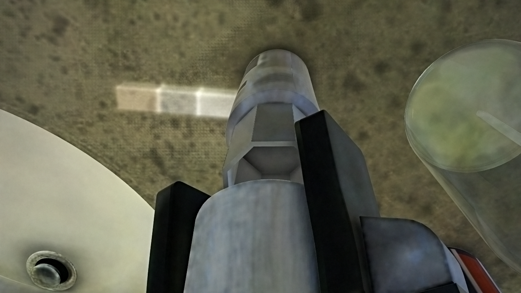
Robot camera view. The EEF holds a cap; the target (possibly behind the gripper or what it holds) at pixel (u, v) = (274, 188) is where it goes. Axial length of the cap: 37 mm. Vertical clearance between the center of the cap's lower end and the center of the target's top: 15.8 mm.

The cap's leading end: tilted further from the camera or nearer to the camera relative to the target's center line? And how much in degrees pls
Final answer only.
nearer, 21°

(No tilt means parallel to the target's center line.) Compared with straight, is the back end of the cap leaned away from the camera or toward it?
Away from the camera
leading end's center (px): [271, 222]
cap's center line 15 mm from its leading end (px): [269, 283]
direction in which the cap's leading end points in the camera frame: [0.05, -0.70, 0.71]
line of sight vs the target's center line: 30°
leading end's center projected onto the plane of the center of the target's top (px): [272, 188]
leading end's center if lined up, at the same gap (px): [273, 222]
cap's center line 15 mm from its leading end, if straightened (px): [270, 266]
